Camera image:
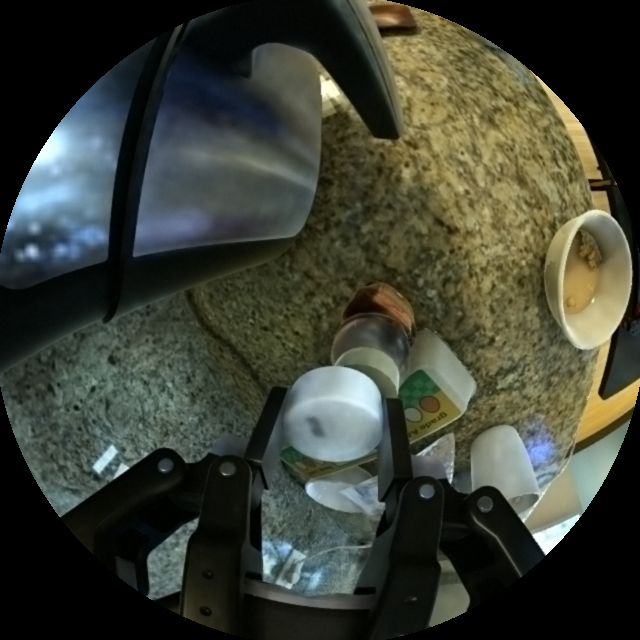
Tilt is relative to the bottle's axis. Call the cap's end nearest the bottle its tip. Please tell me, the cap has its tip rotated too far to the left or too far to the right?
Too far to the left.

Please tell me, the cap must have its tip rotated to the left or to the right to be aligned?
To the right.

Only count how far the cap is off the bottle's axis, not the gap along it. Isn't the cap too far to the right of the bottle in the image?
No

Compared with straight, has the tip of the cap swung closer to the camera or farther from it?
farther

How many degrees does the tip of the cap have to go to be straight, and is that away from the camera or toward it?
3.6°, toward the camera
